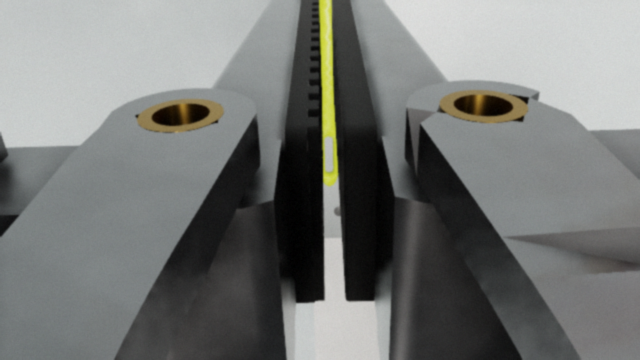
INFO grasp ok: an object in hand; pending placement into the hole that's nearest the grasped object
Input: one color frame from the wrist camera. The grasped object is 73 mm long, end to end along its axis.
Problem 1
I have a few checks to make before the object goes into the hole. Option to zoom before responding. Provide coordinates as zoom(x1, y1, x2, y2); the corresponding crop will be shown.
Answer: zoom(240, 10, 460, 230)
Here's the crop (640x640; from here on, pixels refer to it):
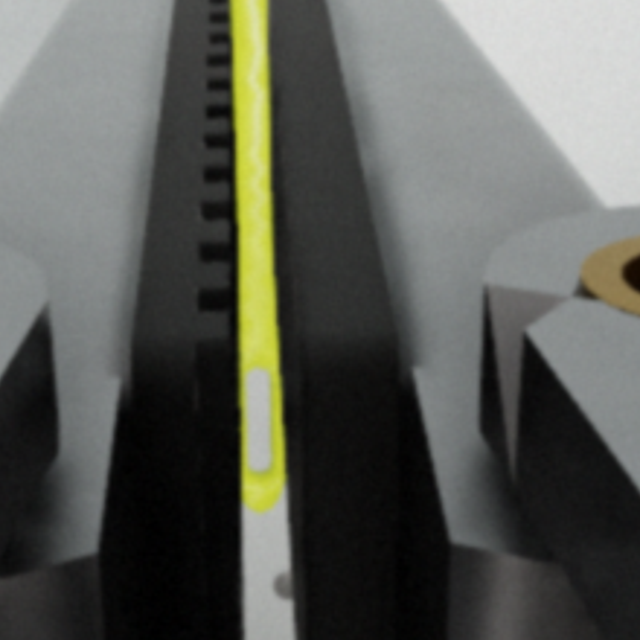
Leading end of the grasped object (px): (260, 510)
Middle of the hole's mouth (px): (312, 584)
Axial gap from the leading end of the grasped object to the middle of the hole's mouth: 0.7 cm
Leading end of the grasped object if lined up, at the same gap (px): (312, 506)
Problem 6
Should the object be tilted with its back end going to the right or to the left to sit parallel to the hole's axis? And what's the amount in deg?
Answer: 0 degrees
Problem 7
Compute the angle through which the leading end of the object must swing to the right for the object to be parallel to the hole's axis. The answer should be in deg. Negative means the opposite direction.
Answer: 0
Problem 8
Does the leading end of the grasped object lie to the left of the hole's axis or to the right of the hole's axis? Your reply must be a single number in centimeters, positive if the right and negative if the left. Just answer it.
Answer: -0.4
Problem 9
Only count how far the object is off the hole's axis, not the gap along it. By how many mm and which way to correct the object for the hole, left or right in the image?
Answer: 4 mm right
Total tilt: 1 degree
